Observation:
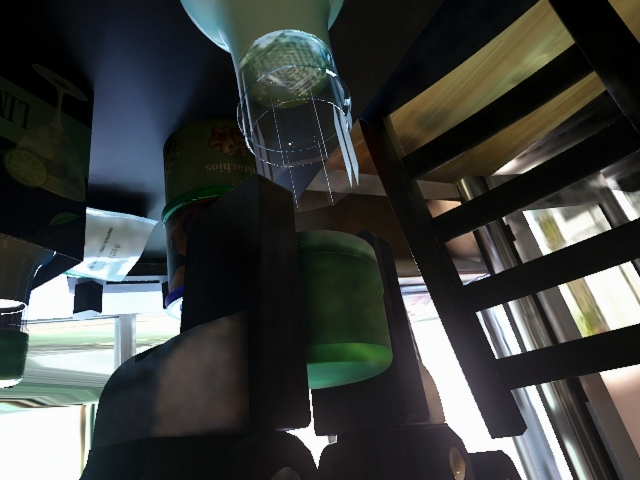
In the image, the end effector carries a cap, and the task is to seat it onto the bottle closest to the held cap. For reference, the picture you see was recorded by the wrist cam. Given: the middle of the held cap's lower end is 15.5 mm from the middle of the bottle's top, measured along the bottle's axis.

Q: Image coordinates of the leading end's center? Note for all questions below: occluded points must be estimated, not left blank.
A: (308, 264)
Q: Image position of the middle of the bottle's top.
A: (311, 186)
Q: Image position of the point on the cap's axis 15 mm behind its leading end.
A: (316, 343)
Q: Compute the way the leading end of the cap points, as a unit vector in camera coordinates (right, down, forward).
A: [-0.11, -0.86, 0.49]
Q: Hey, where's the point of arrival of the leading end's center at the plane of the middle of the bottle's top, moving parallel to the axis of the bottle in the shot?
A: (294, 194)
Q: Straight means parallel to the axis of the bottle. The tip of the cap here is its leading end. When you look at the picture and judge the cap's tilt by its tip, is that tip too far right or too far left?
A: The tip is too far right.
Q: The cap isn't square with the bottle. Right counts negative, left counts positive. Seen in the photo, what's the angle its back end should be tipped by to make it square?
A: -4°
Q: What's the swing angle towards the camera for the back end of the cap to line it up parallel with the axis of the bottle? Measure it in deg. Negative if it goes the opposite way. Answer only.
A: -6
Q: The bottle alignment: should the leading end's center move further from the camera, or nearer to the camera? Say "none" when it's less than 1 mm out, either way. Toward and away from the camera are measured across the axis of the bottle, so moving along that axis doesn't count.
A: nearer
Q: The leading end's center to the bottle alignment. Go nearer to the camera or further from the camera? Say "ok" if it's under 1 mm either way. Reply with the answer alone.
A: nearer
